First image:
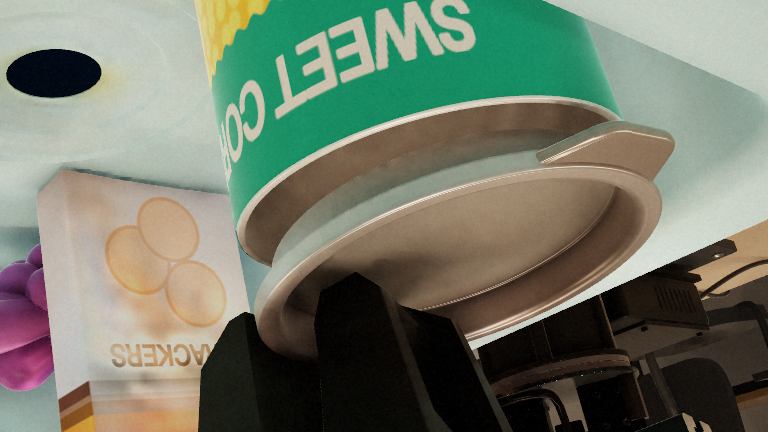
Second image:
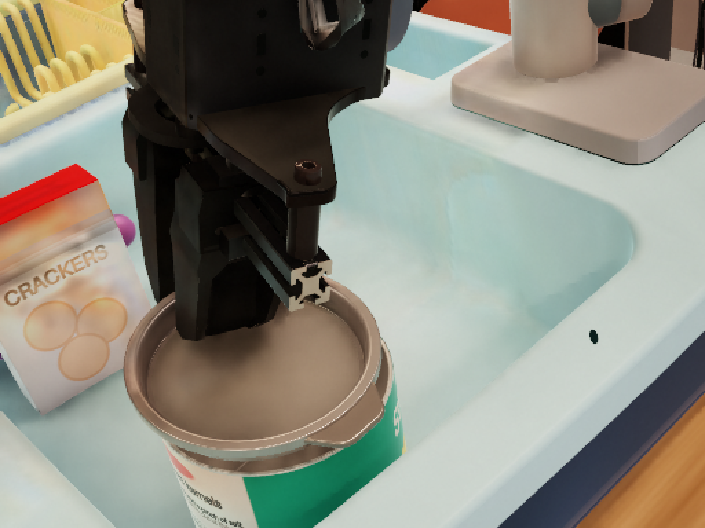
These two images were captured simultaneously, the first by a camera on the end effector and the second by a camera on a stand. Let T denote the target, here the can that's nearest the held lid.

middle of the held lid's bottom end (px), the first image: [444, 232]
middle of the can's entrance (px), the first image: [434, 204]
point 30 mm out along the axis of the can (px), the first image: [488, 398]
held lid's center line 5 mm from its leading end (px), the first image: [454, 260]
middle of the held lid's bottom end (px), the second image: [256, 373]
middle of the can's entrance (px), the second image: [273, 380]
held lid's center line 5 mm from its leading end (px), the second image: [254, 359]
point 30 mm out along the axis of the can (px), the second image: [248, 287]
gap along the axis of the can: 3.7 mm
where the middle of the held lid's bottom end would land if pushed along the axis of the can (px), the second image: [259, 383]
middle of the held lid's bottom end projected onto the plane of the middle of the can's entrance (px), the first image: [438, 211]
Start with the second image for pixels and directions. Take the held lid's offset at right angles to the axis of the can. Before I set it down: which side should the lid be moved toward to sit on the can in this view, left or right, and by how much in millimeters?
Right, 3.5 millimeters
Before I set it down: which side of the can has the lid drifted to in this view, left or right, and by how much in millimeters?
Left, 3.5 millimeters
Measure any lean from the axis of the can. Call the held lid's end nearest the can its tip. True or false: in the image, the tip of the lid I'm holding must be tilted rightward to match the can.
True
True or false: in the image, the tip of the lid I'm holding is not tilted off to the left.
False
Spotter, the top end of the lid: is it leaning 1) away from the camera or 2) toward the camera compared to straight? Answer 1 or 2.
2
